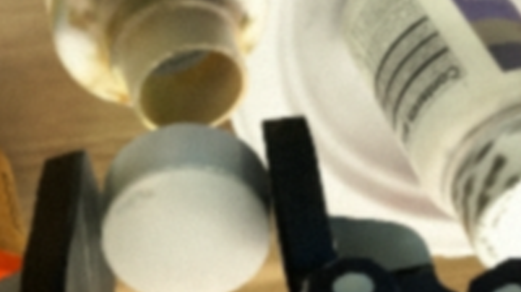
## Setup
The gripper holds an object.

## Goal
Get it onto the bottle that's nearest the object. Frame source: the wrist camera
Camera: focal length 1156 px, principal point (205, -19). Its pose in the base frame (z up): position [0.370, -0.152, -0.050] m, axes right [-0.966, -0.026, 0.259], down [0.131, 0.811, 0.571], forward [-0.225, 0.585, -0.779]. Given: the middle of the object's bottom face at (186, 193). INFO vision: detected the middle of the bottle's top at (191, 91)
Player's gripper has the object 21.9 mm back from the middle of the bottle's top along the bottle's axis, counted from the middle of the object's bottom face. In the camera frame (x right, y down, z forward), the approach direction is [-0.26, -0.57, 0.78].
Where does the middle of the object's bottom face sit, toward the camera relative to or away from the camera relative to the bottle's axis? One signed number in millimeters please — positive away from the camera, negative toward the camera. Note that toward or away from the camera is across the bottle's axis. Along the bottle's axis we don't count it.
0.0

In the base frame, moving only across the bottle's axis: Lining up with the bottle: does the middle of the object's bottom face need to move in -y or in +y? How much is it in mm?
1.8 mm -y

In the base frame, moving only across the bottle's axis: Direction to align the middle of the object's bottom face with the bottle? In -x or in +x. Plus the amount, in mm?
6.4 mm -x

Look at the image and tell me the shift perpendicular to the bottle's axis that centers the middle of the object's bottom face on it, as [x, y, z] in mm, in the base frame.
[-6.4, -1.8, 0.0]

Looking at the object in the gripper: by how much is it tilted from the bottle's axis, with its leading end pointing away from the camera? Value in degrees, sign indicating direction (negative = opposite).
13

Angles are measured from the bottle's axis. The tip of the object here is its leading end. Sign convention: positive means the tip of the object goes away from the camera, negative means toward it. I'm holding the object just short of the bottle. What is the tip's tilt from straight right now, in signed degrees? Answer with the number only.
13

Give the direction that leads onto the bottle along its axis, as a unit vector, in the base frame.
[0.00, 0.00, -1.00]

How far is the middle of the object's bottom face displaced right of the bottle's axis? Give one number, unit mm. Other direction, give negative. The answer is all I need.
-6.7

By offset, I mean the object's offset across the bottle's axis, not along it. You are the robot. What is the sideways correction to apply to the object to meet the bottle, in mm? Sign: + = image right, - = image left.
+6.7 mm

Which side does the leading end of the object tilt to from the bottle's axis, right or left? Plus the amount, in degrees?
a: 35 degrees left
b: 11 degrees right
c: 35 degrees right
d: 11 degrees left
b
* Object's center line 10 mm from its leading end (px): (186, 232)
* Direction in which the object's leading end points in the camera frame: [-0.02, -0.45, 0.90]
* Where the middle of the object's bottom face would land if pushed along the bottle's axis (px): (156, 104)
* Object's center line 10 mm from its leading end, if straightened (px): (202, 239)
